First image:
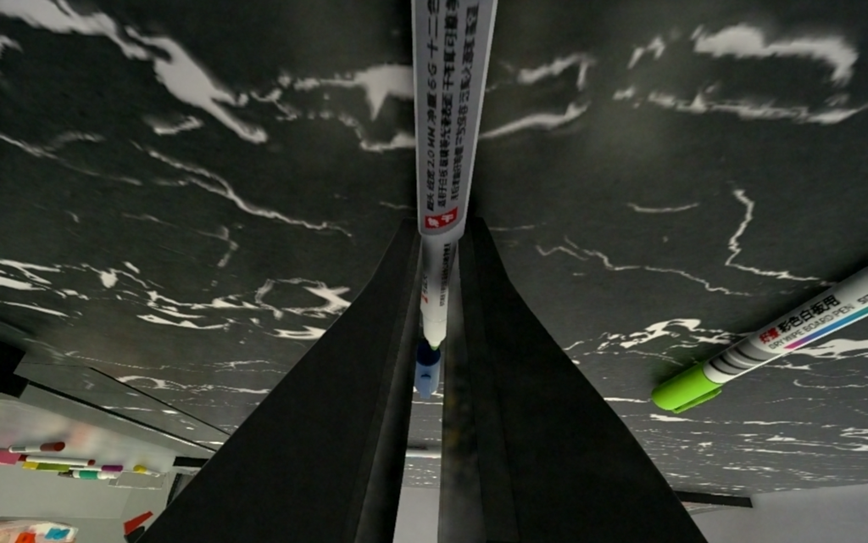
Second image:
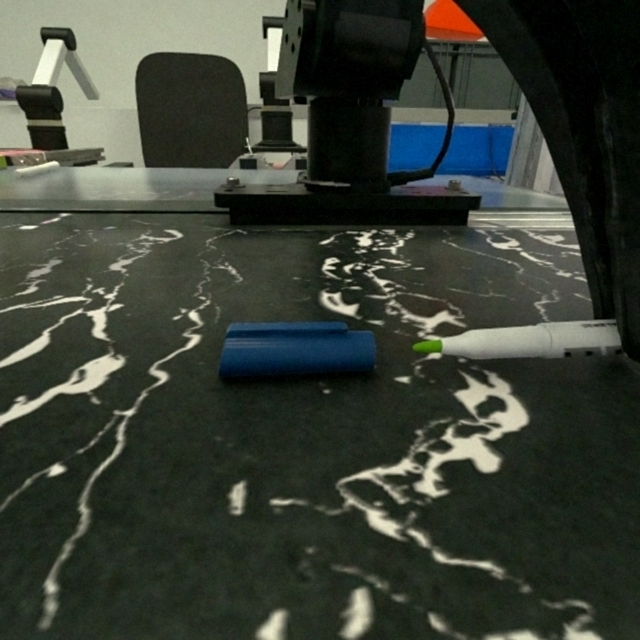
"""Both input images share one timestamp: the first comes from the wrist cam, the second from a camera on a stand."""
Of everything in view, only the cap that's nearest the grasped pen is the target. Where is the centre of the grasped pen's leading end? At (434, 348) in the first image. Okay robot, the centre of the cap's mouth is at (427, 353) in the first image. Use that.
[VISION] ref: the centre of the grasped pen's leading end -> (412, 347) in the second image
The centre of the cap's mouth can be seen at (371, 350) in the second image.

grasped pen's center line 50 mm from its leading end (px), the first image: (437, 285)
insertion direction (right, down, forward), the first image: [-0.03, 0.54, 0.84]
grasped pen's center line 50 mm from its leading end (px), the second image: (584, 338)
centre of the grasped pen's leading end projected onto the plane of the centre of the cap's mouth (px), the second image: (373, 348)
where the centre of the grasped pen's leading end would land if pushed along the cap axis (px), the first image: (433, 358)

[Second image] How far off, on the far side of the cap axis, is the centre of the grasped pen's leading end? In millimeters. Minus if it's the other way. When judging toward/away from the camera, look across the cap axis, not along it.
-3.1

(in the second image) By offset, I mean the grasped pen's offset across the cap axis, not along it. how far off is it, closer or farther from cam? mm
closer, 3.1 mm

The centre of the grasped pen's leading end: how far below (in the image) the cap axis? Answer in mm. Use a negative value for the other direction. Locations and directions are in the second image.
-0.4

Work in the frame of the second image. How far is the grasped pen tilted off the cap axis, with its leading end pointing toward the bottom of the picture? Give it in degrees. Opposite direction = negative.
1.5

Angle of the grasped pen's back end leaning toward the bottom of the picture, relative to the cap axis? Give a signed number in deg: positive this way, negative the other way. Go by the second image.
-1.5
